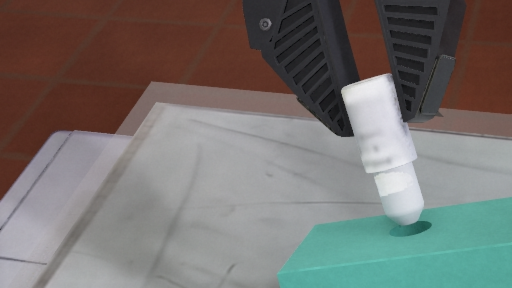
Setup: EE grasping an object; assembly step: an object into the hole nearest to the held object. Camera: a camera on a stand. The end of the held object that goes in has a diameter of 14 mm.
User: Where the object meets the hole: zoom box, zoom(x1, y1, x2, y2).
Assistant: zoom(290, 68, 510, 288)
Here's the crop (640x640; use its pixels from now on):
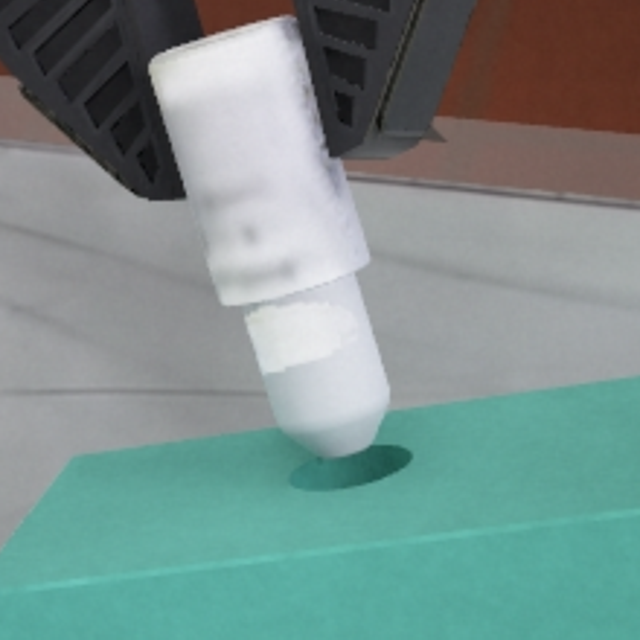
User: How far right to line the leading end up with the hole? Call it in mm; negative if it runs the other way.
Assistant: -0.1
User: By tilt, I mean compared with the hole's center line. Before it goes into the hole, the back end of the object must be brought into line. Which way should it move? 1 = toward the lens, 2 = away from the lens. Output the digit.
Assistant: 1
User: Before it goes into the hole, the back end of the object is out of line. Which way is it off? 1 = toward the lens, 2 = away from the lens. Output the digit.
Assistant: 2
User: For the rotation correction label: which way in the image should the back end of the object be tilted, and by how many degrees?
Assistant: Right, 4°
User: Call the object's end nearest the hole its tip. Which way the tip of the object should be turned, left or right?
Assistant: It should be turned to the left.
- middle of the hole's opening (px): (350, 467)
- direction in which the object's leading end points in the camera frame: [0.30, 0.95, 0.08]
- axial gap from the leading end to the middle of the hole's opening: 1.9 mm
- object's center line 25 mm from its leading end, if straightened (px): (301, 253)
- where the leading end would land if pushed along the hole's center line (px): (350, 466)
